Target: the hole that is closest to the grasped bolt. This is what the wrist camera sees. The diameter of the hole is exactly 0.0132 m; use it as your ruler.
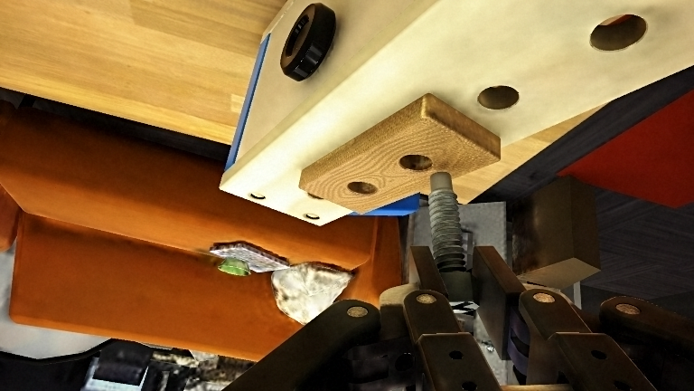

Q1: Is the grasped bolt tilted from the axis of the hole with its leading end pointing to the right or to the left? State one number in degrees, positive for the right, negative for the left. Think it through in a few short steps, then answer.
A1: Leading end at (440, 176)
50 mm back along its center line: (453, 301)
If it were straight, that would be at (432, 301)
The difference has a component of 21.3 px to the right
At about 2.92 px/mm, that's 21.3 / 2.92 = 7.3 mm
Its back end leans asin(7.3 / 50) = 8° that way, so its leading end points to the left
Answer: -8
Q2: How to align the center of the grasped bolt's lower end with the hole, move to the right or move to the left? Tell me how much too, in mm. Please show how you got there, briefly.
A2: Leading end at (440, 176), hole at (416, 163)
Gap along the axis ≈ 4.4 mm
Pushed straight in, it lands at (440, 166)
Its miss has a component of 25.1 px to the right
Scale that way ≈ 2.52 px/mm
Offset = 25.1 / 2.52 = 10.0 mm
Answer: left, 10.0 mm
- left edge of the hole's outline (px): (399, 162)
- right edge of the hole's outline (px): (432, 164)
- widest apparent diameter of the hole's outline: 33 px
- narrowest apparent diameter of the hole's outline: 16 px
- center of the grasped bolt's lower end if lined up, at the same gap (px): (415, 173)
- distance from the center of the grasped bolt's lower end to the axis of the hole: 10.0 mm
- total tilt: 9°
